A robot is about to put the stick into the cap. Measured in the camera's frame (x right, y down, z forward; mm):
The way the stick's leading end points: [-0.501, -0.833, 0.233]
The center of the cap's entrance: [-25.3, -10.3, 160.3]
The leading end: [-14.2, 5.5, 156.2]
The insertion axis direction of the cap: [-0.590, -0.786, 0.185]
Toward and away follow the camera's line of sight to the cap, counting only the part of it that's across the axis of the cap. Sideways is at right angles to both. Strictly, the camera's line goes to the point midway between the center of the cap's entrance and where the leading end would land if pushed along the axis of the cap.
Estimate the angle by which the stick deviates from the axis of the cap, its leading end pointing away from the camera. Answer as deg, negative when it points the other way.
+2

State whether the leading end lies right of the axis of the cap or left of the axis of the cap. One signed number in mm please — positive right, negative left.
-1

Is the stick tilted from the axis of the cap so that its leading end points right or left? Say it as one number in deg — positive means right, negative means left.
+6

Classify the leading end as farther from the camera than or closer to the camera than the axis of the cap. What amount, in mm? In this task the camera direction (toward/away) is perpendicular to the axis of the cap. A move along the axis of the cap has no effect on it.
0 mm
